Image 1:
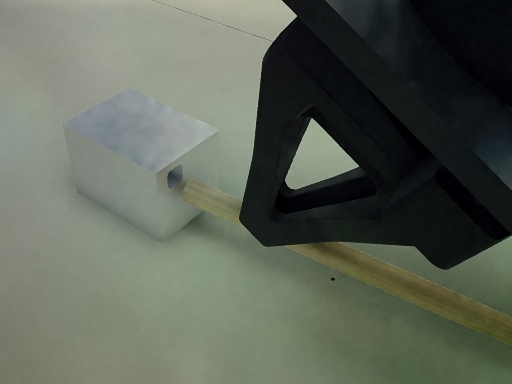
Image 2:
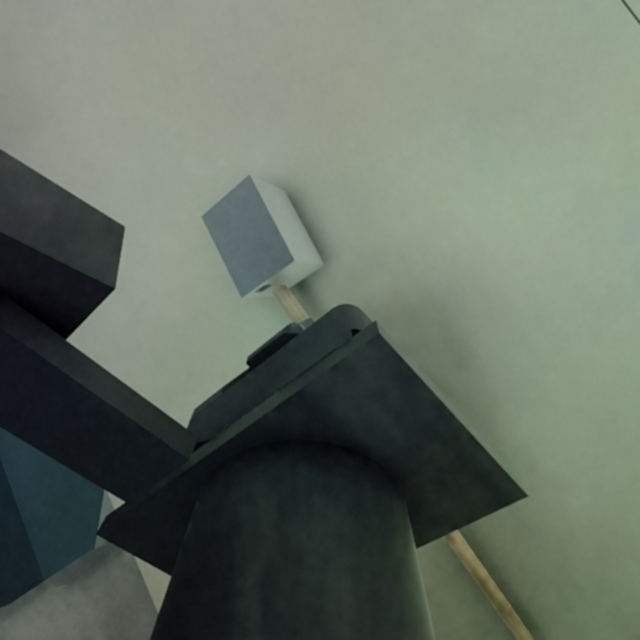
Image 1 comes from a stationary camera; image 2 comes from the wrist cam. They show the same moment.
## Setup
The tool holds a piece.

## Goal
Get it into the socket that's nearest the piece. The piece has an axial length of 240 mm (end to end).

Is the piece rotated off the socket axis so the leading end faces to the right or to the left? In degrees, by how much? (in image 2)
left, 8°
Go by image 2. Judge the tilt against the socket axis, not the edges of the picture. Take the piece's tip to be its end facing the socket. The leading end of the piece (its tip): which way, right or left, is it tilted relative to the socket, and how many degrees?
Left, 8°
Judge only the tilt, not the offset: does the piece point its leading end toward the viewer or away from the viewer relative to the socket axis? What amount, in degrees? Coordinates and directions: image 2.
away, 1°
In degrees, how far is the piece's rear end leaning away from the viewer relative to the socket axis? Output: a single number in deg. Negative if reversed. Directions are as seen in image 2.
-1
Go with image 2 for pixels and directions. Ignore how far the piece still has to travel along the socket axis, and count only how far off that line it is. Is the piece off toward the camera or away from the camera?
away from the camera
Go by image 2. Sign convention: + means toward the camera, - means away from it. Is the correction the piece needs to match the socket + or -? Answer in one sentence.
The correction is +.
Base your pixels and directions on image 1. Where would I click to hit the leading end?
(187, 190)
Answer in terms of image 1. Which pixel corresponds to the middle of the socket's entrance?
(175, 176)
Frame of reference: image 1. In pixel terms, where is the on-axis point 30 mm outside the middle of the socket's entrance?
(240, 211)
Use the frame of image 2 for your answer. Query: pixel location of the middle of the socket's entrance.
(263, 288)
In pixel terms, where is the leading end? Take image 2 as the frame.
(278, 288)
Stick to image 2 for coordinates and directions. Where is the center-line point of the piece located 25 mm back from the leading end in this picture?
(305, 327)
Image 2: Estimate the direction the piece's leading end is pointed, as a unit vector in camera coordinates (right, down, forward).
[-0.57, -0.81, 0.15]
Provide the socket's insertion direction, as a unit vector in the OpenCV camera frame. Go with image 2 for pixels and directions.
[-0.46, -0.88, 0.13]
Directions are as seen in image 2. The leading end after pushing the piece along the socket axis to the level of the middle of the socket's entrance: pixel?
(276, 284)
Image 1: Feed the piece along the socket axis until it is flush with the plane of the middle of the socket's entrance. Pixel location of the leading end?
(183, 187)
